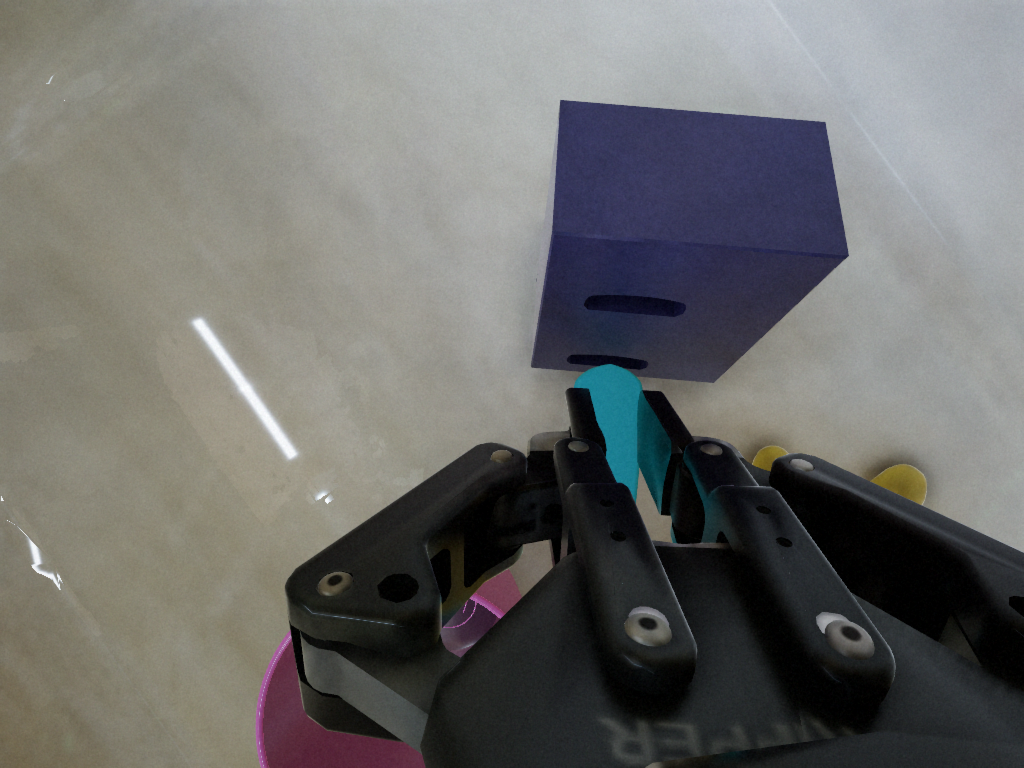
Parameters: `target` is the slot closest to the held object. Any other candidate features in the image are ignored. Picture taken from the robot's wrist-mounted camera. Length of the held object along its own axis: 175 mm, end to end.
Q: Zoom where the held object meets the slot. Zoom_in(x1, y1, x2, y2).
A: zoom_in(540, 310, 730, 500)
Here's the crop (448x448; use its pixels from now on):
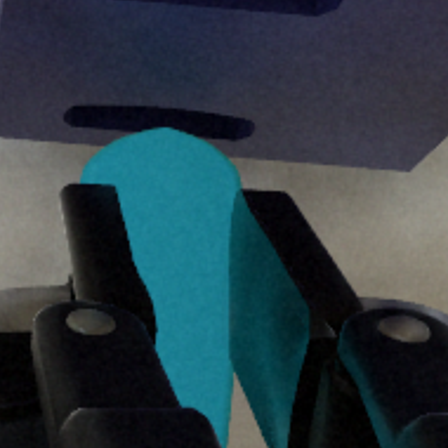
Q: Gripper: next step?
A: Swing the held object's tail end 13 degrees nearer to the camera, pivoting on its leading end. Move the held object 3.8 mm further from the camera. Then push it straight in.
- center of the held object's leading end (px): (162,130)
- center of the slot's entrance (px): (159,121)
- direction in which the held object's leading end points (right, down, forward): [0.04, -0.99, 0.15]
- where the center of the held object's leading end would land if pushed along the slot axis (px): (162,109)
